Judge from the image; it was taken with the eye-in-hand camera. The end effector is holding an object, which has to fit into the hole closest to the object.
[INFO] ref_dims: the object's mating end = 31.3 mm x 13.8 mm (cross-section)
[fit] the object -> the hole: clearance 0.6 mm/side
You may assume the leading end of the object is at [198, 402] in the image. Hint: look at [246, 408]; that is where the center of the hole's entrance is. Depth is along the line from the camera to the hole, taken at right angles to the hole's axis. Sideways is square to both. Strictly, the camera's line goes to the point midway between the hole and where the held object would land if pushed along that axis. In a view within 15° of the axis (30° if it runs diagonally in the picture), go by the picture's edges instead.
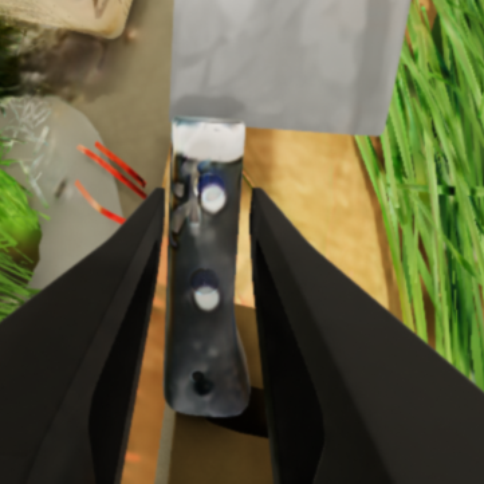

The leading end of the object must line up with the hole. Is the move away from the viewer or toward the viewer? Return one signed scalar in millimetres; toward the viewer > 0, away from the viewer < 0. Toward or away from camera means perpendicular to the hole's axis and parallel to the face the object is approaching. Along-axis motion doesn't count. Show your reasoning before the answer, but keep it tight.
Leading end at [198, 402], hole at [246, 408]
Gap along the axis ≈ 1.4 mm
Pushed straight in, it lands at [198, 406]
Its miss has a component of 24.4 px toward the viewer
Scale that way ≈ 3.11 px/mm
Offset = 24.4 / 3.11 = 7.8 mm
Answer: -7.8

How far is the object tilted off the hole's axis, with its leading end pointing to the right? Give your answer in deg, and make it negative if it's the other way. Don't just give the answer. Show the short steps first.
Leading end at [198, 402]
50 mm back along its center line: [219, 274]
If it were straight, that would be at [228, 277]
The difference has a component of 10.1 px to the left
At about 3.17 px/mm, that's 10.1 / 3.17 = 3.2 mm
Its back end leans asin(3.2 / 50) = 4° that way, so its leading end points to the right
Answer: 4

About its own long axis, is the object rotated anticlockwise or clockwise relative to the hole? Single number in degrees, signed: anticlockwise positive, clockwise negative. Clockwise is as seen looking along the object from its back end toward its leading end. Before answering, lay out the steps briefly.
Across its leading end, its midline runs from [172, 398] to [225, 406]
Matched to the hole, that would run from [172, 397] to [225, 408]
So it's rolled about 2° anticlockwise
Answer: 2
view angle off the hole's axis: 39 degrees
